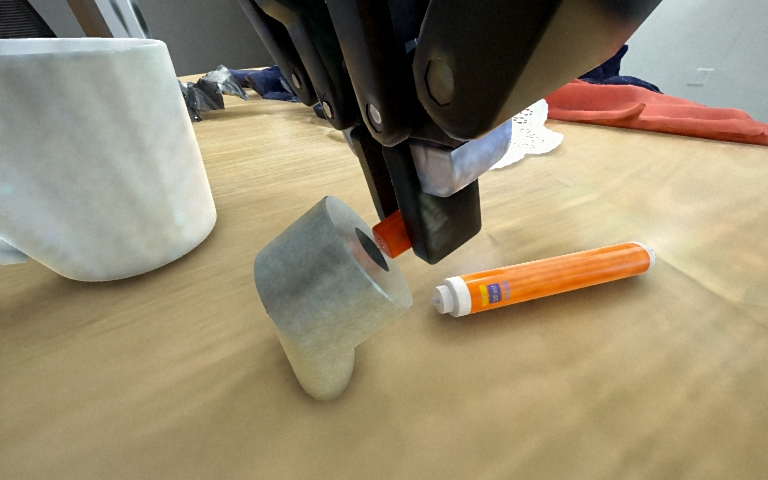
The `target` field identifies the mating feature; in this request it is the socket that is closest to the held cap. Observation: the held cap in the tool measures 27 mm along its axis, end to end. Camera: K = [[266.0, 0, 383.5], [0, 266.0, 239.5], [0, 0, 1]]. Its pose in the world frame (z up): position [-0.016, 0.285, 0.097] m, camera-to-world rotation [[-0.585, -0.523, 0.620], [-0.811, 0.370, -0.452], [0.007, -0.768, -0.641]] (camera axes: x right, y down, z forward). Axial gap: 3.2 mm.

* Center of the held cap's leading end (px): (381, 243)
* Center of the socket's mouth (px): (372, 249)
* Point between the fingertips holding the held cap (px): (429, 230)
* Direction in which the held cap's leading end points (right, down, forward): [-0.81, 0.52, -0.26]
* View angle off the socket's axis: 77°
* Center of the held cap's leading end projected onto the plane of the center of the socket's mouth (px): (373, 250)
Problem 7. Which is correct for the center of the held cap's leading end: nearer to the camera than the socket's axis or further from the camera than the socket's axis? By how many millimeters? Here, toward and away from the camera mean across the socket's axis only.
0.3 mm further
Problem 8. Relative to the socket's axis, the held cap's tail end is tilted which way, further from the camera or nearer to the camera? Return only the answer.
Further
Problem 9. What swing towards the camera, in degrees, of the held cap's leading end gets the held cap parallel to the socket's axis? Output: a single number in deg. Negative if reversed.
-24
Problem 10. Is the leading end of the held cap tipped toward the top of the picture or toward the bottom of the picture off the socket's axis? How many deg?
4° up
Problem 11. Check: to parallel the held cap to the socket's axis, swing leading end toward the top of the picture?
No
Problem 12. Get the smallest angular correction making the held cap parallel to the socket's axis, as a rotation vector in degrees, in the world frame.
[-21, -2, -12]
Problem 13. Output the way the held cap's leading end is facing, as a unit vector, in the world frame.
[0.04, 0.97, -0.24]
